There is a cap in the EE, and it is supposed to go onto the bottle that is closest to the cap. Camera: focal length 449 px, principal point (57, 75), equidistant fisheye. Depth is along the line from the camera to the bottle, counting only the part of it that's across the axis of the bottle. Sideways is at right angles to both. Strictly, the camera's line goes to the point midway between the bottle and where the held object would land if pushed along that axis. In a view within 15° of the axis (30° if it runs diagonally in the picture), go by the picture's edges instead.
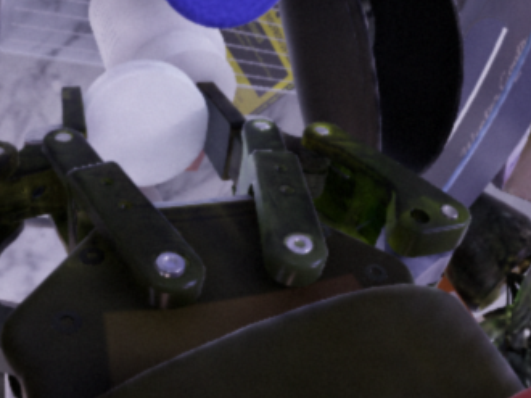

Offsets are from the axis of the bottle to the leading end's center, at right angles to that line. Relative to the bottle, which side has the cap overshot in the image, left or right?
Left
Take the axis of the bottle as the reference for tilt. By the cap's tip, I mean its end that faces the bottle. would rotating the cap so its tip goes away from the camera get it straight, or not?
no
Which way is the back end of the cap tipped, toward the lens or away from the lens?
Toward the lens
